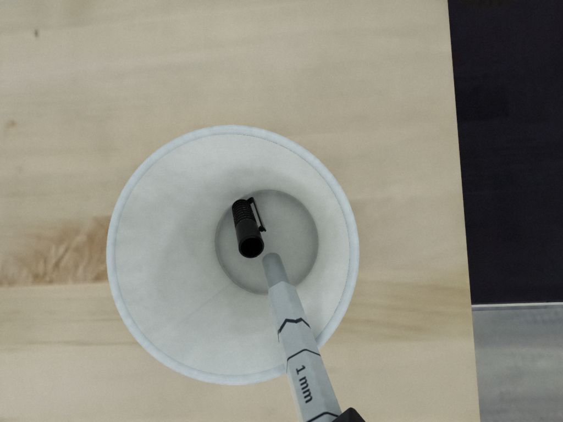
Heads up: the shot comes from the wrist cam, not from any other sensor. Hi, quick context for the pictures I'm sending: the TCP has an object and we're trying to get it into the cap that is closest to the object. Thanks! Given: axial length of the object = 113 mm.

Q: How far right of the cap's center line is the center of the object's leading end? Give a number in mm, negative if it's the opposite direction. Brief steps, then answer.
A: Leading end at (271, 261), cap at (251, 247)
Gap along the axis ≈ 13.4 mm
Pushed straight in, it lands at (266, 246)
Its miss has a component of 14.8 px right
Scale that way ≈ 2.11 px/mm
Offset = 14.8 / 2.11 = 7.0 mm
Answer: 7.0
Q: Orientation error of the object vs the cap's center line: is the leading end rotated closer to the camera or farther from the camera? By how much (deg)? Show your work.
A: If it were straight, the object would be seen about 34° from end-on
It's seen about 29° from end-on
Its rear end leans 34 - 29 = 5° closer to the camera, so its leading end points farther from the camera
Answer: 5 degrees farther
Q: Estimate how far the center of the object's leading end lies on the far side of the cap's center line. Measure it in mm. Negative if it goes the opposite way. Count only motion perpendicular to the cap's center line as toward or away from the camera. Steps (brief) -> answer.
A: Leading end at (271, 261), cap at (251, 247)
Gap along the axis ≈ 13.4 mm
Pushed straight in, it lands at (266, 246)
Its miss has a component of 3.7 px farther from the camera
Scale that way ≈ 1.8 px/mm
Offset = 3.7 / 1.8 = 2.1 mm
Answer: 2.1
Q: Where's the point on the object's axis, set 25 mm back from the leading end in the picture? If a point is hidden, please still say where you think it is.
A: (281, 291)
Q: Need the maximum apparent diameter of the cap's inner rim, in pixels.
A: 22
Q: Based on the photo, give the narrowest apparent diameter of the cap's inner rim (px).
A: 19
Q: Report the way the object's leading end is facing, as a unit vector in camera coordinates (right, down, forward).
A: [-0.17, -0.35, 0.92]
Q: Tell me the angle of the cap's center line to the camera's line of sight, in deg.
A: 31
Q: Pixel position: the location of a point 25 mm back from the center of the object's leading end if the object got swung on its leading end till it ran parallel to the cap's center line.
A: (282, 295)
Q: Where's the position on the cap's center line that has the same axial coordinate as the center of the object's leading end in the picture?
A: (255, 262)
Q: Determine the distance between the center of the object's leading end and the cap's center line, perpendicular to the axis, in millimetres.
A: 7.3
